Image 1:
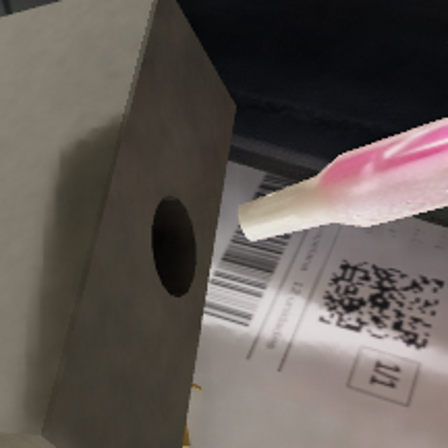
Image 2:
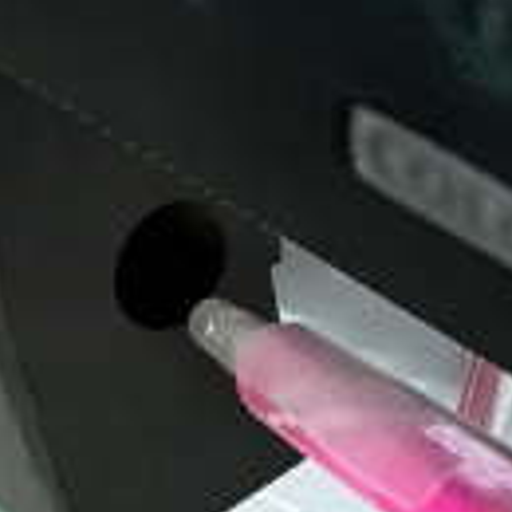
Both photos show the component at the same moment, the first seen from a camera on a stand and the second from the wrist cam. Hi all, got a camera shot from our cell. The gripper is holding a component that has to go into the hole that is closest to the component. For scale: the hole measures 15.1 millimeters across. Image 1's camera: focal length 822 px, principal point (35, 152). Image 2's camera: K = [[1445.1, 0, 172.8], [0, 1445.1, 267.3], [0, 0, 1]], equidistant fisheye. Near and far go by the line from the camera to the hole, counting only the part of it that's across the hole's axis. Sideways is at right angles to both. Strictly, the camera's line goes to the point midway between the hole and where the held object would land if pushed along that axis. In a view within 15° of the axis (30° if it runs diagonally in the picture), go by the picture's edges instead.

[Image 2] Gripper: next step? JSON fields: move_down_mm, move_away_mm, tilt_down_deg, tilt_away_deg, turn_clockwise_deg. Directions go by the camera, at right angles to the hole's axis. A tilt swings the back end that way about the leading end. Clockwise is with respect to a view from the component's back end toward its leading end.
{"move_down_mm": -3.0, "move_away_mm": 2.8, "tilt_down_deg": -2, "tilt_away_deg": 12, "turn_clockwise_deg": 0}
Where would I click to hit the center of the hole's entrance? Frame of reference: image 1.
(175, 246)
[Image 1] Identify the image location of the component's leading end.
(247, 222)
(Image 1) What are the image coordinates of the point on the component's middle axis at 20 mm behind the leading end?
(392, 178)
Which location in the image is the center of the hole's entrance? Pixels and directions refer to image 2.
(172, 266)
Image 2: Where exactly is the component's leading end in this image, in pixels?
(211, 321)
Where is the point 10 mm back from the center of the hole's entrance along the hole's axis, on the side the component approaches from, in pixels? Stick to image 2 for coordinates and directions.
(227, 297)
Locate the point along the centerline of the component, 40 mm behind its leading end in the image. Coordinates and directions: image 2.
(433, 472)
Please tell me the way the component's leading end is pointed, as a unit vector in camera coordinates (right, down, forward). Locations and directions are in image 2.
[-0.42, -0.27, 0.87]
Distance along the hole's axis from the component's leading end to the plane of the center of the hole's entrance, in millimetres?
12.7 mm
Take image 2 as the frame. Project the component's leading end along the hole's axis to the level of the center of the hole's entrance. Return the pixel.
(142, 280)
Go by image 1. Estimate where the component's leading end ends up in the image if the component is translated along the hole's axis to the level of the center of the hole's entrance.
(164, 229)
